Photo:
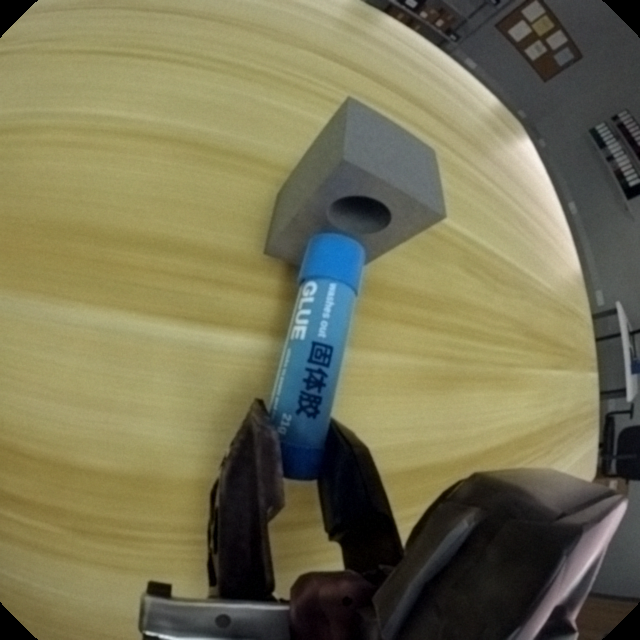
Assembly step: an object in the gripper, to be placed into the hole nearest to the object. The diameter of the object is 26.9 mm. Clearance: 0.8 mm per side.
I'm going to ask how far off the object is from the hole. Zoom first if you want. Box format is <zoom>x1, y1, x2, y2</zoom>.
<zoom>170, 180, 540, 550</zoom>
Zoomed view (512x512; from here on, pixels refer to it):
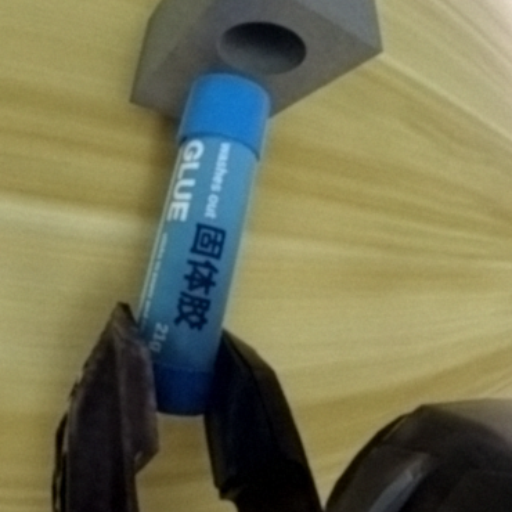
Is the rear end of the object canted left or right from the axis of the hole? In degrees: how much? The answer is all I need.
Left, 7°
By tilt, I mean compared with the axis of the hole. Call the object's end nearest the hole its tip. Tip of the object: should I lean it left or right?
Left.
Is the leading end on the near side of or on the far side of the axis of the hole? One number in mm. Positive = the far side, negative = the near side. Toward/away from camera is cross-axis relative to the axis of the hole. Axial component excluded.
12.6
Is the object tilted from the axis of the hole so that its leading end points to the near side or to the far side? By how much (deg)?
Far side, 1°
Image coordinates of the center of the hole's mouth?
x=261, y=50
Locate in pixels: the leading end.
x=231, y=96
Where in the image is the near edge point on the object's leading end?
x=231, y=74
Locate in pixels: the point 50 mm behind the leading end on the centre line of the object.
x=196, y=243
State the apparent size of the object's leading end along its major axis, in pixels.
80 px
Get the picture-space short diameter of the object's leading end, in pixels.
40 px
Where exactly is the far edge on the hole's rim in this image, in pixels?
x=258, y=75
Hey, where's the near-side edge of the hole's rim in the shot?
x=265, y=21
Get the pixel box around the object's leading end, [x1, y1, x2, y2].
[192, 73, 270, 116]
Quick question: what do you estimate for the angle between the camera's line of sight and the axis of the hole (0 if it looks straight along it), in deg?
52°
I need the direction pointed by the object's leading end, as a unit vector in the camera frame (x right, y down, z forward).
[0.22, -0.93, 0.29]
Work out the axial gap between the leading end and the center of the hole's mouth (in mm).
10.6 mm
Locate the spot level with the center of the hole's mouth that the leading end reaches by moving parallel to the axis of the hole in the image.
x=233, y=70
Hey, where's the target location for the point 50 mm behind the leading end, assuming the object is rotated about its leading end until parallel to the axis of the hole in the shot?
x=216, y=246
